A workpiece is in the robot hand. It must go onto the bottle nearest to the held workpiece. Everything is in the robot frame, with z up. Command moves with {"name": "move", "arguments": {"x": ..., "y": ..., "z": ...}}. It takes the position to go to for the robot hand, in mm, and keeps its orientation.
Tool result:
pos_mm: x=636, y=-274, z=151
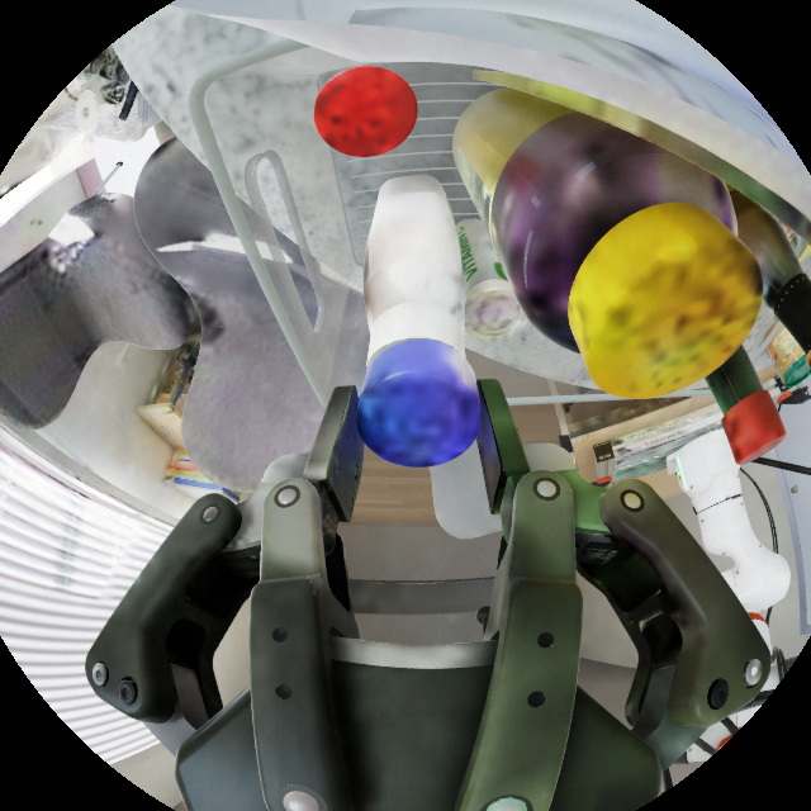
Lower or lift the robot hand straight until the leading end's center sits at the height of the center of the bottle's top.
{"name": "move", "arguments": {"x": 636, "y": -274, "z": 144}}
